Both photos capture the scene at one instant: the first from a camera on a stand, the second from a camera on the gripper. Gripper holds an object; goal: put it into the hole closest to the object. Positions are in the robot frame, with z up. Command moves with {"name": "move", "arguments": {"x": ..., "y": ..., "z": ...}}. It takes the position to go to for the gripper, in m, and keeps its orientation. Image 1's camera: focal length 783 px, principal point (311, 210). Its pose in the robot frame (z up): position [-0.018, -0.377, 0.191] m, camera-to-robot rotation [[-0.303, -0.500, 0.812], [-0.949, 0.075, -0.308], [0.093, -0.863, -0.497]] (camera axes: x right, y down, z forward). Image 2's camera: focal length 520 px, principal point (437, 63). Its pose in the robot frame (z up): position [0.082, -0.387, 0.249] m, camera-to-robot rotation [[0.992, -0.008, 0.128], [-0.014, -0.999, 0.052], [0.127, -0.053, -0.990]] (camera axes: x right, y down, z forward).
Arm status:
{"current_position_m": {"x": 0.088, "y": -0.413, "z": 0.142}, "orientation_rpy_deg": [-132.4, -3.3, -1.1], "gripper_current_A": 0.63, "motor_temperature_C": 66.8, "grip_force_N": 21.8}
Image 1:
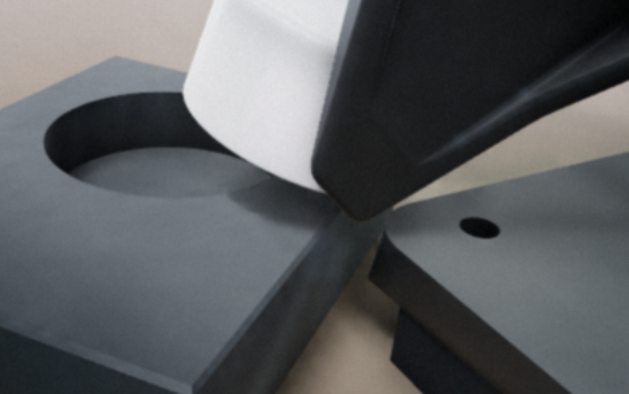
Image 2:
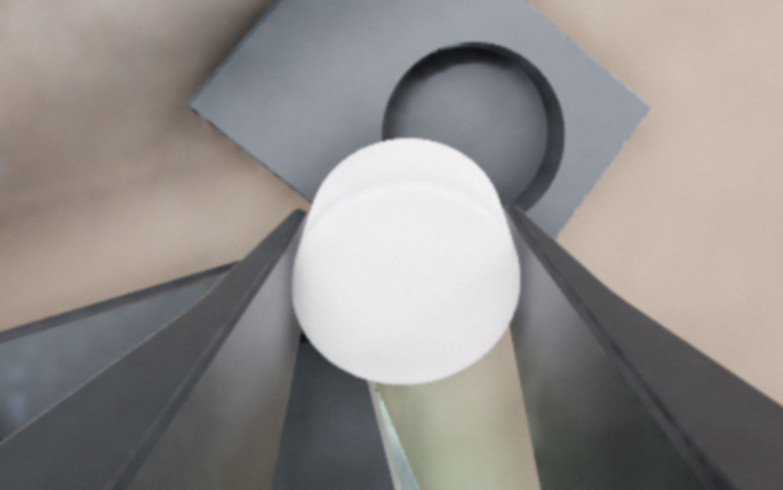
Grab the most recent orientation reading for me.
[-132.4, -3.3, -1.1]
